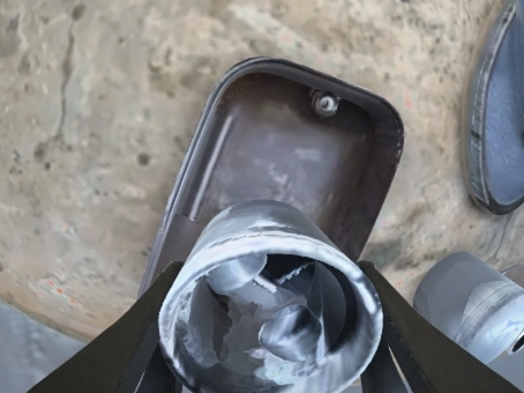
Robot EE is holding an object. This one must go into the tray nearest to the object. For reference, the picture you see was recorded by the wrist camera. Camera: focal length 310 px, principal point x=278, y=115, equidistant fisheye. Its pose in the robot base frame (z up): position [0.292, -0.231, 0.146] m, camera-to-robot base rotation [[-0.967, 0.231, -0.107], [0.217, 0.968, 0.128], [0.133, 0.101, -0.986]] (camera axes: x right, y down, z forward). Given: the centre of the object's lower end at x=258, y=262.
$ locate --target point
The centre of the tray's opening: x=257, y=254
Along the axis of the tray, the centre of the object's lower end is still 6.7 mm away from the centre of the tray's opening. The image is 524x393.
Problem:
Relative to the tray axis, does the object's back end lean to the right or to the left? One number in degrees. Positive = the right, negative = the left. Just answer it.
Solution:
-5
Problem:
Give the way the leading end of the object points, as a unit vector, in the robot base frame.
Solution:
[-0.07, 0.20, -0.98]
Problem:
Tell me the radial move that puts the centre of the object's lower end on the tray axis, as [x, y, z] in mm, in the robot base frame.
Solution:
[0.1, 0.2, 0.0]
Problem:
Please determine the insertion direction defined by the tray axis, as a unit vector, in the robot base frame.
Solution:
[0.00, 0.00, -1.00]
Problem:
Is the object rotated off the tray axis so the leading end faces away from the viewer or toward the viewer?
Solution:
away
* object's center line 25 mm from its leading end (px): x=256, y=288
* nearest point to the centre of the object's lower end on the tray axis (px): x=258, y=262
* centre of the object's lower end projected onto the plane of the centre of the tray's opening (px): x=257, y=254
